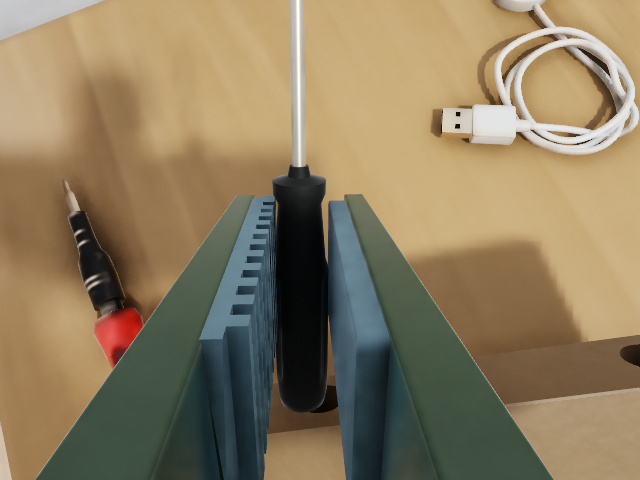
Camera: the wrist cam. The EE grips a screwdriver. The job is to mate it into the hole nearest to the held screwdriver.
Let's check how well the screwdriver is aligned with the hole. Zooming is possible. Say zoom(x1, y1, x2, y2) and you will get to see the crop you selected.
zoom(130, 110, 500, 480)
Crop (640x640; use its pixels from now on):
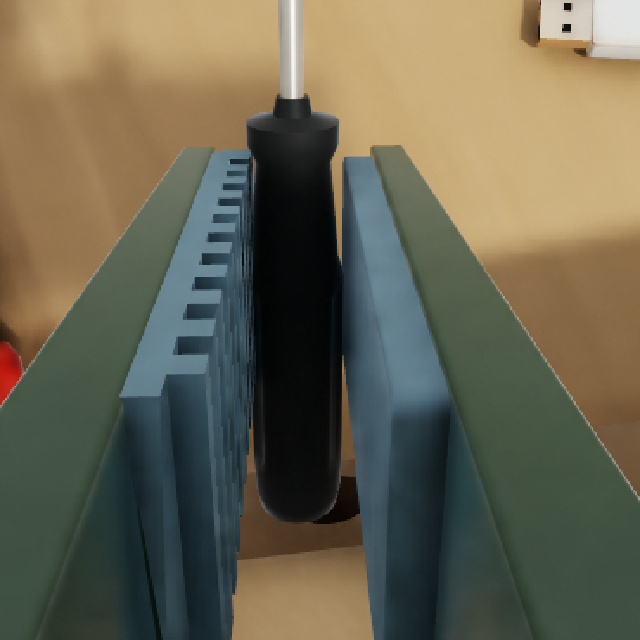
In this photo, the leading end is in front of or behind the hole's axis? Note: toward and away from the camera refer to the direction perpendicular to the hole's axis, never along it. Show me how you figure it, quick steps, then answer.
Leading end at (298, 502), hole at (332, 499)
Gap along the axis ≈ 7.3 mm
Pushed straight in, it lands at (309, 553)
Its miss has a component of 48.0 px toward the viewer
Scale that way ≈ 4.58 px/mm
Offset = 48.0 / 4.58 = 10.5 mm
=> In front
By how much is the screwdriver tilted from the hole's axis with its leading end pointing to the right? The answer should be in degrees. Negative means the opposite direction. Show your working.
Leading end at (298, 502)
50 mm back along its center line: (291, 96)
If it were straight, that would be at (216, 92)
The difference has a component of 71.1 px to the right
At about 9.8 px/mm, that's 71.1 / 9.8 = 7.3 mm
Its tail end leans asin(7.3 / 50) = 8° that way, so its leading end points to the left
=> -8
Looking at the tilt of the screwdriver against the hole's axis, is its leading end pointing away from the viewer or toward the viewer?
Away
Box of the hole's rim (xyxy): [293, 476, 372, 524]
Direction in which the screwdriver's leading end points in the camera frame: [0.00, 0.93, 0.38]
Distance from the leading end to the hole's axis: 11.4 mm
